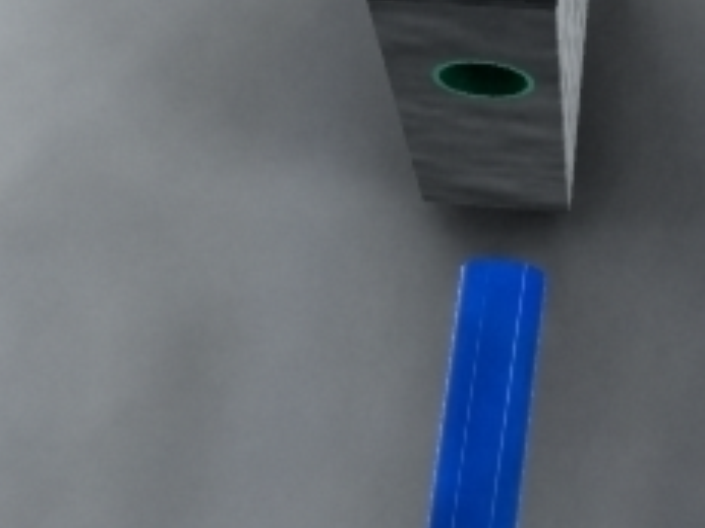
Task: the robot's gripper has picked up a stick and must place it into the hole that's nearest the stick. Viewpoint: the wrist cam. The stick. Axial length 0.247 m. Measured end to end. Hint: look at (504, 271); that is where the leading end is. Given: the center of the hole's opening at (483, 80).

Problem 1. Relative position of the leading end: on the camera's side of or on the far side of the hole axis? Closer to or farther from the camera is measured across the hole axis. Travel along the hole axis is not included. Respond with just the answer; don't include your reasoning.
Camera's side
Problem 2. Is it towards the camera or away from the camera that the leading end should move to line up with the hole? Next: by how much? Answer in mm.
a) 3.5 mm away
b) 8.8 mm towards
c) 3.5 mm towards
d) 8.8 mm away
a
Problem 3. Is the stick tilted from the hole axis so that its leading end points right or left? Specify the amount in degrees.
1° right
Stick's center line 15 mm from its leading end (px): (485, 428)
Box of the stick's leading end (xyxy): [462, 259, 546, 284]
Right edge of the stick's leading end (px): (546, 277)
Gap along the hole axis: 20.8 mm
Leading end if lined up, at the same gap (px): (461, 277)
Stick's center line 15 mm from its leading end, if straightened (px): (488, 428)
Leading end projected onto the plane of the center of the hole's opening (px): (524, 71)
